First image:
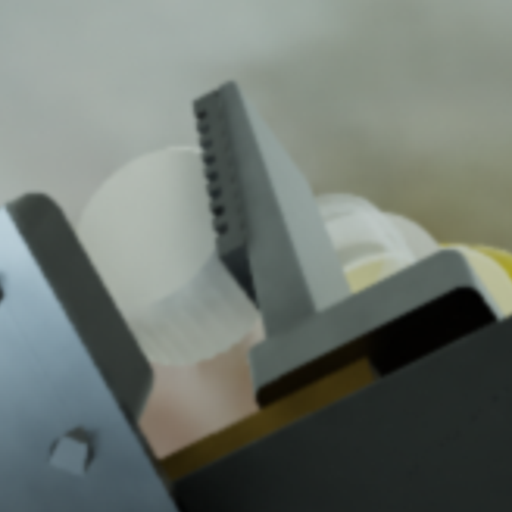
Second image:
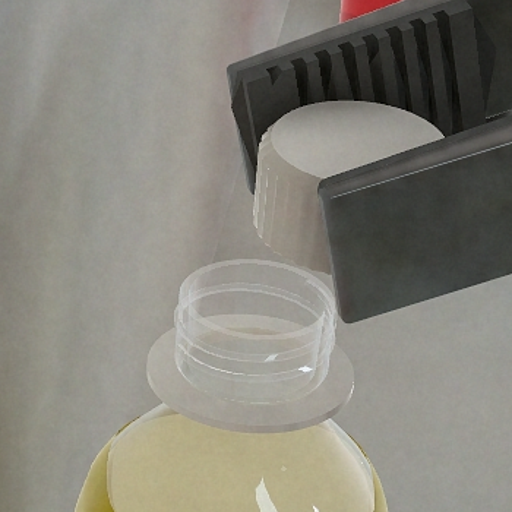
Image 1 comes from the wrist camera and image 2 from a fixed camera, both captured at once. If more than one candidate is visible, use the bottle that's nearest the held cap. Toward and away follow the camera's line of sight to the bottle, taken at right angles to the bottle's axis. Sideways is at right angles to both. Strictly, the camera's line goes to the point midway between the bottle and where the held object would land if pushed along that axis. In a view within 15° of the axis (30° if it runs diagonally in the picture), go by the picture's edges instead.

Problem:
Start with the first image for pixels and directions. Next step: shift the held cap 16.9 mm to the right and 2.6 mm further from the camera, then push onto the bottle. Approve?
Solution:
Yes. It's already straight, so go ahead.
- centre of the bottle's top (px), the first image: x=322, y=259
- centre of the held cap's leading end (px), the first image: x=197, y=276
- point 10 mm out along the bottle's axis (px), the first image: x=295, y=228
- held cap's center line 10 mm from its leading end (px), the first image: x=165, y=243
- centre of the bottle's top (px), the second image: x=257, y=298
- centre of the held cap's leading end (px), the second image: x=350, y=229
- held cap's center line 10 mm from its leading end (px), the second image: x=356, y=172
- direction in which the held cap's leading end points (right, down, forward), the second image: [-0.06, 0.85, 0.52]
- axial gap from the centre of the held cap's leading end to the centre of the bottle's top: 20.3 mm
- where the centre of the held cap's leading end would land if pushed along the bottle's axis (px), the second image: x=338, y=340
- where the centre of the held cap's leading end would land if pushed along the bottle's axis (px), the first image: x=256, y=338
